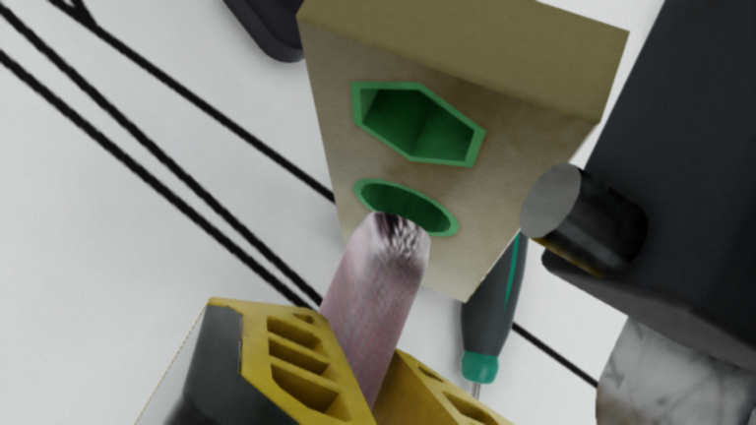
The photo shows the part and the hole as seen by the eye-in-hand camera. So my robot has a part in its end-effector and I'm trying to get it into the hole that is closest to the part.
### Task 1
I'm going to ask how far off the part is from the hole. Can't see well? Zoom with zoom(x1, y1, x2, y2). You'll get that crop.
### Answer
zoom(260, 105, 580, 425)
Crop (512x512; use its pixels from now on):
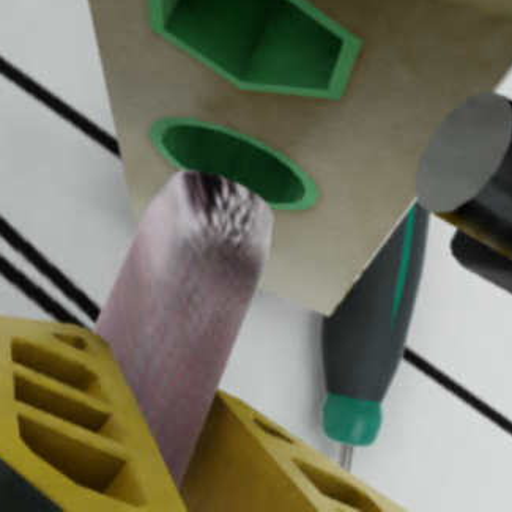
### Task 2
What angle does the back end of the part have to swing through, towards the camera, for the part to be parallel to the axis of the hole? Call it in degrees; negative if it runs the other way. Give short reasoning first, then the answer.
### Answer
If it were straight, the part would be seen about 71° from end-on
It's seen about 73° from end-on
Its back end leans 73 - 71 = 2° further from the camera, so its leading end points nearer to the camera
Final answer: 2
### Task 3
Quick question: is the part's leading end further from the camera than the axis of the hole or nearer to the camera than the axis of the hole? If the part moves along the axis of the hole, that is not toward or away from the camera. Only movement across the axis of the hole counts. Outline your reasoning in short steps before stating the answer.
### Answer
Leading end at [226, 187], hole at [232, 166]
Gap along the axis ≈ 5.2 mm
Pushed straight in, it lands at [239, 156]
Its miss has a component of 11.6 px nearer to the camera
Scale that way ≈ 2.27 px/mm
Offset = 11.6 / 2.27 = 5.1 mm
Final answer: nearer
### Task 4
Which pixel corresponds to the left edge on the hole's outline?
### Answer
[160, 135]
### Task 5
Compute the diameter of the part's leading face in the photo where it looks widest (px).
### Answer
105 px
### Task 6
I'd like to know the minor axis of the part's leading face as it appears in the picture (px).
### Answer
31 px
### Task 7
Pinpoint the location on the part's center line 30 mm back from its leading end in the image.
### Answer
[147, 378]
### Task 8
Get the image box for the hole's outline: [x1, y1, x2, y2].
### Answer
[161, 125, 305, 203]
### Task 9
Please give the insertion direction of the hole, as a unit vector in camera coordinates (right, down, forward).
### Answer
[0.39, -0.86, 0.32]
